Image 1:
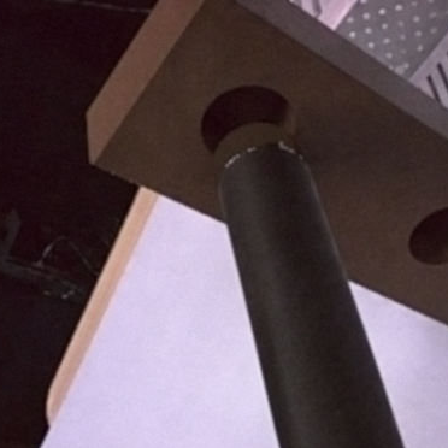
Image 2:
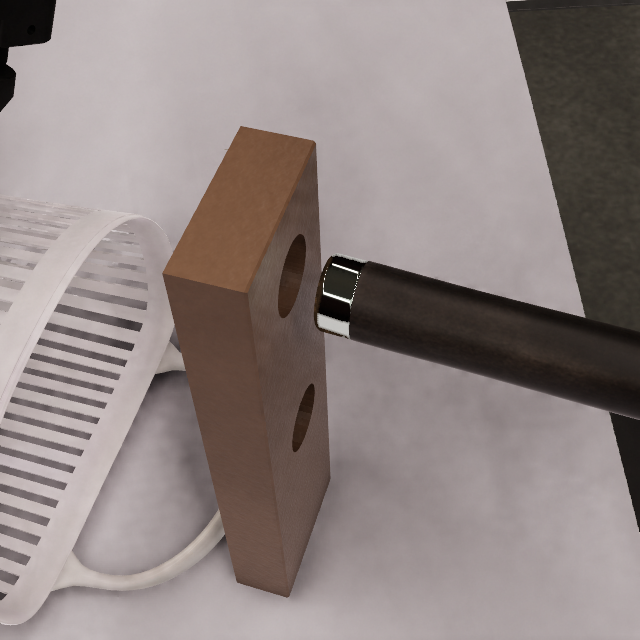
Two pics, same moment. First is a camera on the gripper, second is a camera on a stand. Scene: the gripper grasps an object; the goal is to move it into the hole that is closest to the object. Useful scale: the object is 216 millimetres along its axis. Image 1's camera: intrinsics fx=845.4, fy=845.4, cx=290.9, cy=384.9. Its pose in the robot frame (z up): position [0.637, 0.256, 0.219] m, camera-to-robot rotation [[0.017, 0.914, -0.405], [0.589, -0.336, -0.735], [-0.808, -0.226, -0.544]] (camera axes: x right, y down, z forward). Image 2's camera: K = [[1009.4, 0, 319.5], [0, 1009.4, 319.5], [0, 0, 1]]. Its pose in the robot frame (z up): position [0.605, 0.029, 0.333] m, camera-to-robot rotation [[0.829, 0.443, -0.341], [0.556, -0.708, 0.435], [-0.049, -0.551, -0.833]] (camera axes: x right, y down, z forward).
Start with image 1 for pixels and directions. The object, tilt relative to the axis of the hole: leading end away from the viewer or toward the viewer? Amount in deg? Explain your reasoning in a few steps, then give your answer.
If it were straight, the object would be seen about 38° from end-on
It's seen about 39° from end-on
Its rear end leans 39 - 38 = 1° away from the viewer, so its leading end points toward the viewer
Answer: toward, 1°
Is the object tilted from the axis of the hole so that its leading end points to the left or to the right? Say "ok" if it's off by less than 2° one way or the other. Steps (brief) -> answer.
Leading end at [256, 157]
50 mm back along its center line: [303, 338]
If it were straight, that would be at [301, 336]
The difference has a component of 1.7 px to the right
At about 5.74 px/mm, that's 1.7 / 5.74 = 0.3 mm
Its rear end leans asin(0.3 / 50) = 0° that way
Answer: ok
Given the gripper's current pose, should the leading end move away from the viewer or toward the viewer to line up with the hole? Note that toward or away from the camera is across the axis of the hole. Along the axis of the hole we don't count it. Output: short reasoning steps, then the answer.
Image 1: leading end at [256, 157], hole at [248, 127]
Image 2: leading end at [323, 290], hole at [292, 276]
Let g be the gap along the axis, d the offset away from image 1's camera, and s the offset to the right in image 1
s ≈ 0.1 mm
In image 1 it looks 6.2 mm out along the axis: 0.59 g + 0.8 d = 6.2
In image 2 it looks 7.9 mm out along the axis: 0.97 g + 0.04 d + 0.24 s = 7.9
Solving: g = 8.0 mm, d = 1.8 mm
Answer: toward
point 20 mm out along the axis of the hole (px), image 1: [263, 188]
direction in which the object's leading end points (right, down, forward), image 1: [-0.19, -0.79, 0.58]
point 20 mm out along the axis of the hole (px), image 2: [374, 295]
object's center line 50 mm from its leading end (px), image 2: [535, 342]
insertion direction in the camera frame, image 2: [-0.95, -0.23, 0.21]
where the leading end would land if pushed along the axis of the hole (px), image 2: [291, 283]
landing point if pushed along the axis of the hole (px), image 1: [250, 134]
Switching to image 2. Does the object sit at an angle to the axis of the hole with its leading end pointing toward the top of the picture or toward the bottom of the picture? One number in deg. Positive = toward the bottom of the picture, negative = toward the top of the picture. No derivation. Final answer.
-1
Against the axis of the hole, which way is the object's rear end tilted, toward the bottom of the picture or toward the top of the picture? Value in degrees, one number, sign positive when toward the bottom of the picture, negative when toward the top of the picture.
1
